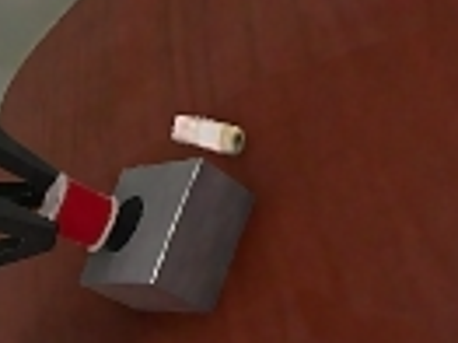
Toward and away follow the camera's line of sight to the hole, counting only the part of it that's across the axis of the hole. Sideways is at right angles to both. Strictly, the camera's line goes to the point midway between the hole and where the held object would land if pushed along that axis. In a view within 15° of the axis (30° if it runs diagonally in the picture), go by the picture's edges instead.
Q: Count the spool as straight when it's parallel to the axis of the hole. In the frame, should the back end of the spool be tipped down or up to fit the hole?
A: up
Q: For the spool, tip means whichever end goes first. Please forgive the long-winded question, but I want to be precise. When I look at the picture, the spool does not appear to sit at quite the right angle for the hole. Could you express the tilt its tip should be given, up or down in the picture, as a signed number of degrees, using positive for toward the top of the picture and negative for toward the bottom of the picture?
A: -4°
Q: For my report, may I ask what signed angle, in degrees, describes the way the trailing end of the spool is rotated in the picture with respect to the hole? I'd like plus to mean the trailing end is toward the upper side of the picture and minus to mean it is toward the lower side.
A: -4°
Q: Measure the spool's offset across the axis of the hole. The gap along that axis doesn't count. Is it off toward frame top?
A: No
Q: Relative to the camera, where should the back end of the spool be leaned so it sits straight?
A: Toward the camera
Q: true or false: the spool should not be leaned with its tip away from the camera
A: false
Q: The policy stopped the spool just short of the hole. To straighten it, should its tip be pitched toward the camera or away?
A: Its tip should be pitched away from the camera.
